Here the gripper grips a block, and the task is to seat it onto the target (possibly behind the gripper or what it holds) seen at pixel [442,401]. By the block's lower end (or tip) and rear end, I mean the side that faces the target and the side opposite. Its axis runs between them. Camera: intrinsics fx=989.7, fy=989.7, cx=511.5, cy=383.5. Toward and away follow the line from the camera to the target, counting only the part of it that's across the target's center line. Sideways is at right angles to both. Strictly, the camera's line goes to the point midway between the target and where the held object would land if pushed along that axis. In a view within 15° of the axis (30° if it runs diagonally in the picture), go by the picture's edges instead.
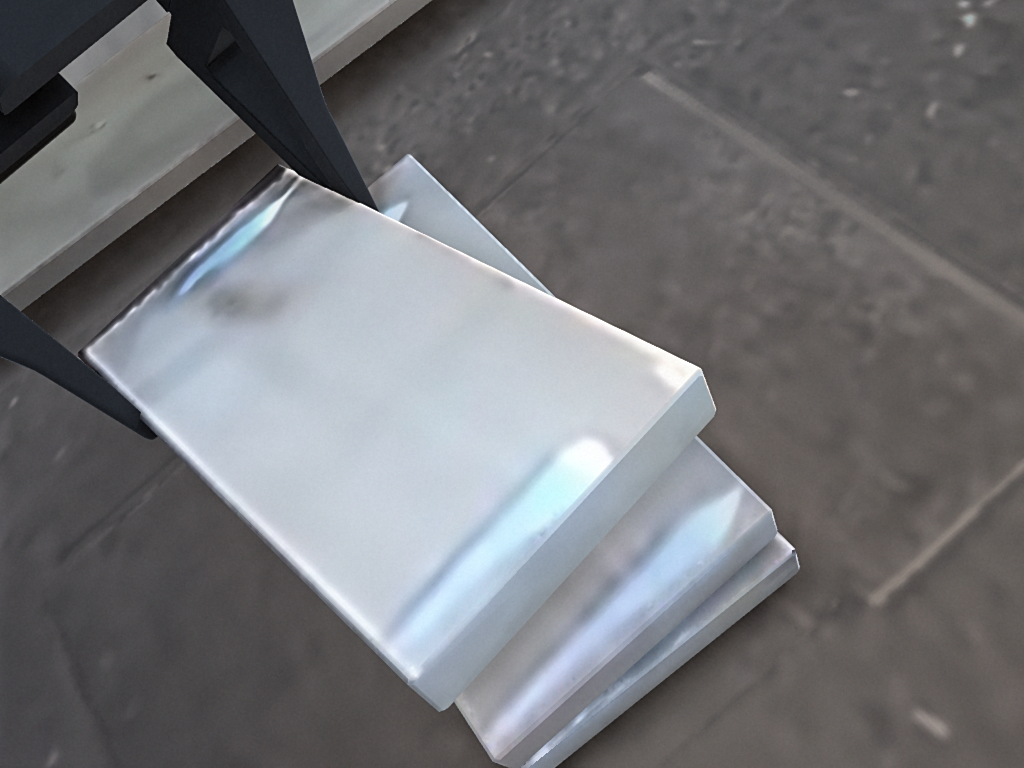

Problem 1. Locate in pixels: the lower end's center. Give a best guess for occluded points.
(358, 394)

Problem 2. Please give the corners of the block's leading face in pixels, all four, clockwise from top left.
(106, 381), (305, 199), (719, 412), (451, 725)

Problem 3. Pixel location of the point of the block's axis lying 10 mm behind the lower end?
(337, 368)

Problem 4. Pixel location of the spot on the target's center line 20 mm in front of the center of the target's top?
(410, 364)

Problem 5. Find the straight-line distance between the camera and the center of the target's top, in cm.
24.7 cm

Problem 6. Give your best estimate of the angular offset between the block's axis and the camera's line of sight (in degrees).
49

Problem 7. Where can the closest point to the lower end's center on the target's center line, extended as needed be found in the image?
(415, 370)

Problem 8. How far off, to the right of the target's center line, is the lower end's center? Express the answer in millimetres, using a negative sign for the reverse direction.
-13.6

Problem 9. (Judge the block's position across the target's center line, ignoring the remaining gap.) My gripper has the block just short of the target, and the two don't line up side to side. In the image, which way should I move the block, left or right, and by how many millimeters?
Right, 13.6 mm

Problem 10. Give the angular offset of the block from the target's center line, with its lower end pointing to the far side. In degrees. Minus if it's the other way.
-10

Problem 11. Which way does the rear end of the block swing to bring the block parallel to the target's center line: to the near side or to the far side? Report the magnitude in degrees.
10 degrees to the near side

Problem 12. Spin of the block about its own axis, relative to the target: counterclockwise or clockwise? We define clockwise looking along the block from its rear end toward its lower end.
Counterclockwise
